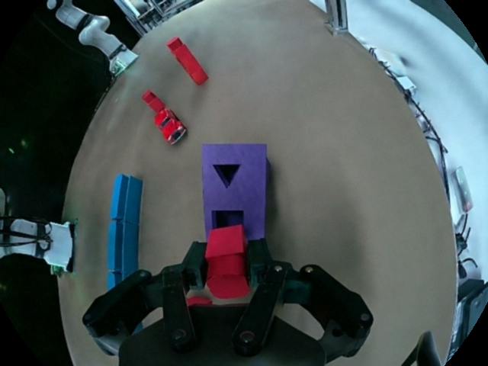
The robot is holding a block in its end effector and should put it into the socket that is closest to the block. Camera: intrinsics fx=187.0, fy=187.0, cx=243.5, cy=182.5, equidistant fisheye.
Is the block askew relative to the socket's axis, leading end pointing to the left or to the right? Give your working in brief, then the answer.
Leading end at (229, 240)
50 mm back along its center line: (228, 279)
If it were straight, that would be at (227, 269)
The difference has a component of 2.4 px to the right
At about 1.34 px/mm, that's 2.4 / 1.34 = 1.8 mm
Its rear end leans asin(1.8 / 50) = 2° that way, so its leading end points to the left
Answer: Left
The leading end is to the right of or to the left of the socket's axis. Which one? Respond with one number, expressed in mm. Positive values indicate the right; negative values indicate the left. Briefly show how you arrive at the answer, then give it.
Leading end at (229, 240), socket at (228, 225)
Gap along the axis ≈ 14.8 mm
Pushed straight in, it lands at (230, 234)
Its miss has a component of 3.3 px to the right
Scale that way ≈ 0.96 px/mm
Offset = 3.3 / 0.96 = 3.4 mm
Answer: 3.4
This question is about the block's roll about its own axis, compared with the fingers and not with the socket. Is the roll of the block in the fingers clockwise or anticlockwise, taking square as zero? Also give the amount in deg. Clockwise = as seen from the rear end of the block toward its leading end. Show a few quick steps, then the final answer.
Across its leading end, its midline runs from (214, 242) to (245, 237)
Square in the fingers, that would run from (214, 240) to (245, 239)
So it's rolled about 8° anticlockwise
Answer: 8 degrees anticlockwise
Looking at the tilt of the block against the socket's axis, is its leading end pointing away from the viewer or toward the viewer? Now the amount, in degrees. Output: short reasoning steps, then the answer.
If it were straight, the block would be seen about 27° from end-on
It's seen about 38° from end-on
Its rear end leans 38 - 27 = 11° away from the viewer, so its leading end points toward the viewer
Answer: 11 degrees toward
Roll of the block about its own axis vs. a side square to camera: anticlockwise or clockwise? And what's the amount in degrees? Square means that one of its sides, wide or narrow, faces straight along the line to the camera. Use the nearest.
15 degrees anticlockwise
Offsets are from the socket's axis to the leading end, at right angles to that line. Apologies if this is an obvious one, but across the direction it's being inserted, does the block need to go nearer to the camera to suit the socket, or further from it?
nearer
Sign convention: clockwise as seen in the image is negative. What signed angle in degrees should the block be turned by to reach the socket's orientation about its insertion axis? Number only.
-12
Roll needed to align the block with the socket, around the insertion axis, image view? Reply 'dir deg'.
cw 12
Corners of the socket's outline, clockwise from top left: (211, 210), (243, 210), (243, 240), (213, 240)
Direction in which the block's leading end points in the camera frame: [-0.04, -0.35, 0.94]
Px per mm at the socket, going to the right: 1.0
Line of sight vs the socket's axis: 22 degrees
